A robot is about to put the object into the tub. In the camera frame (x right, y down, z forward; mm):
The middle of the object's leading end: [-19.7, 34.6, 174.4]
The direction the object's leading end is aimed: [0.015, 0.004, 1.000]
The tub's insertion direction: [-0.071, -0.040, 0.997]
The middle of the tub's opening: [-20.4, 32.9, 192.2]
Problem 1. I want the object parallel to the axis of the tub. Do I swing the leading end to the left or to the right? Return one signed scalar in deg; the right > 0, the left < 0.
-5
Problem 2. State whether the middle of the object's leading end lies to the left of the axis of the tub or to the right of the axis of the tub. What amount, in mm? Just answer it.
Left, 0.6 mm
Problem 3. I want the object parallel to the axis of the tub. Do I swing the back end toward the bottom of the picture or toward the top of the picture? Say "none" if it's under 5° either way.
none
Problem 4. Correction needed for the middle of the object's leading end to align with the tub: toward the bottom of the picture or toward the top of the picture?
Up
